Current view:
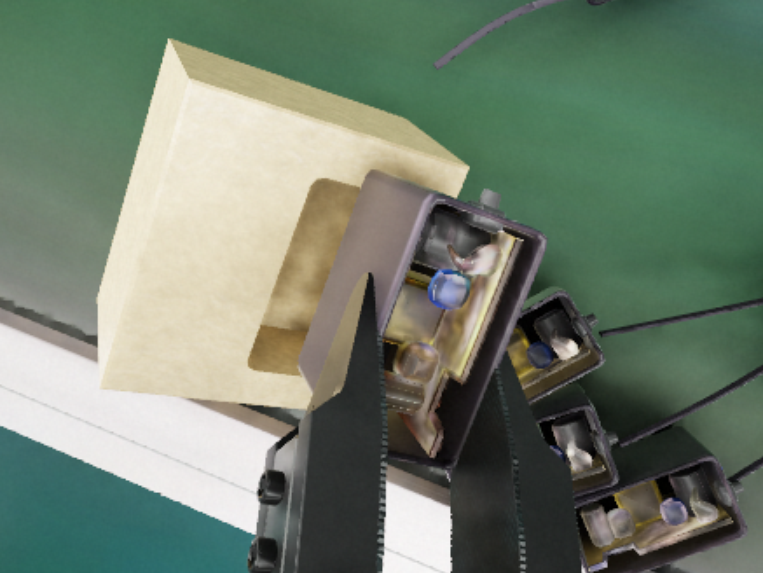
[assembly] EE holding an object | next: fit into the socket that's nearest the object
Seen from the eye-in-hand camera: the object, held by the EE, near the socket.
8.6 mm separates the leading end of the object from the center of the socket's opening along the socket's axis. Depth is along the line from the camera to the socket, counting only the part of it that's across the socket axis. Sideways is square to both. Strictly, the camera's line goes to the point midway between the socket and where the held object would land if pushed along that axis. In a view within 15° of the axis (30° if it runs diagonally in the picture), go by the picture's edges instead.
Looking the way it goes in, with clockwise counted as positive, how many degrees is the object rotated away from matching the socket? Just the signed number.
+3

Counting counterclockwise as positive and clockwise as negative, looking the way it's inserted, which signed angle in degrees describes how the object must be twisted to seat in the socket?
3°

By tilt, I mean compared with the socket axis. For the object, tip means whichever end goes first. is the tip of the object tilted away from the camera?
yes

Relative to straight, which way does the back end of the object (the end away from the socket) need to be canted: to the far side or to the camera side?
Far side

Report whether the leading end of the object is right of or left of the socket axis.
right

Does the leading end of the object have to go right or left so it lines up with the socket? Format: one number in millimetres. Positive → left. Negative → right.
10
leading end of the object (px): (380, 283)
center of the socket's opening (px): (332, 287)
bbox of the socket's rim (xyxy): [244, 174, 422, 382]
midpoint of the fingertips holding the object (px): (423, 292)
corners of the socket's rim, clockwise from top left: (314, 174), (422, 204), (348, 382), (244, 369)
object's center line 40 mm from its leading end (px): (446, 340)
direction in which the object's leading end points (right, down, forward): [-0.33, -0.23, 0.92]
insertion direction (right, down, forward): [-0.36, -0.44, 0.82]
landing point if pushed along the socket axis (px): (368, 267)
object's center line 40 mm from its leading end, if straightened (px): (452, 382)
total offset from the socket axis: 10 mm
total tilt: 13 degrees
